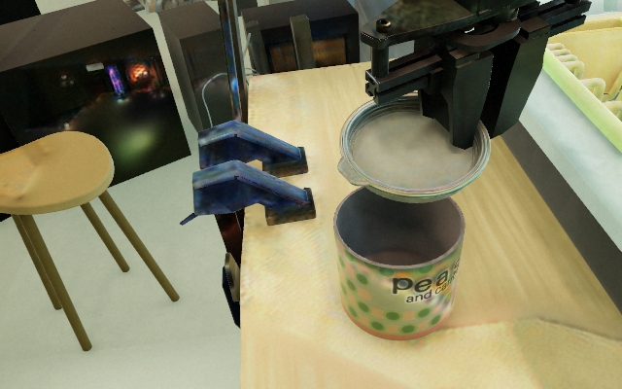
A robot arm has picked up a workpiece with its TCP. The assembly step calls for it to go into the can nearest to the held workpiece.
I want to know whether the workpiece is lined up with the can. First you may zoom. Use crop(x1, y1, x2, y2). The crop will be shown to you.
crop(260, 40, 550, 330)
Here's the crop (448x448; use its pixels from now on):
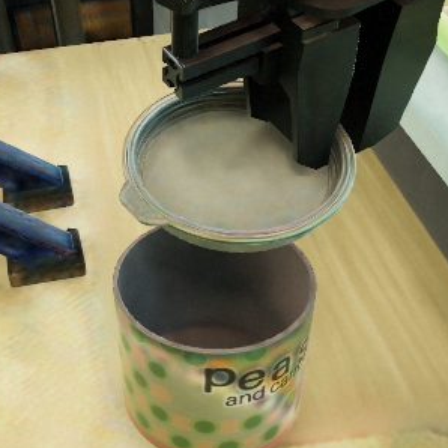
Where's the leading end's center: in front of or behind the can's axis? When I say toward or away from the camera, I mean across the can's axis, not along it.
behind
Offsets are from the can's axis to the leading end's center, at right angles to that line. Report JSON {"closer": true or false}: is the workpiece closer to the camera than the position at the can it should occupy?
{"closer": false}
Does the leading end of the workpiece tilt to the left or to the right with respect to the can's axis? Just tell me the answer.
left
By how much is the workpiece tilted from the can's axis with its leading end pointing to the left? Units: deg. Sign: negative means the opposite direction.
2
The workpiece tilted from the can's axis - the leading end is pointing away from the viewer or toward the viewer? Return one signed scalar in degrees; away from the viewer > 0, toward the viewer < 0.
10
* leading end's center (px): (234, 175)
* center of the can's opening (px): (212, 277)
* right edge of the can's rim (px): (311, 281)
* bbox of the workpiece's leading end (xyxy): [133, 109, 338, 253]
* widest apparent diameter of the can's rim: 192 px
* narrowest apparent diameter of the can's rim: 130 px
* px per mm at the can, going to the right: 3.2
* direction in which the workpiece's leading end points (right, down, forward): [0.08, 0.64, 0.76]
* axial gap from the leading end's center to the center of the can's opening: 34 mm
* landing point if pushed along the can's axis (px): (230, 261)
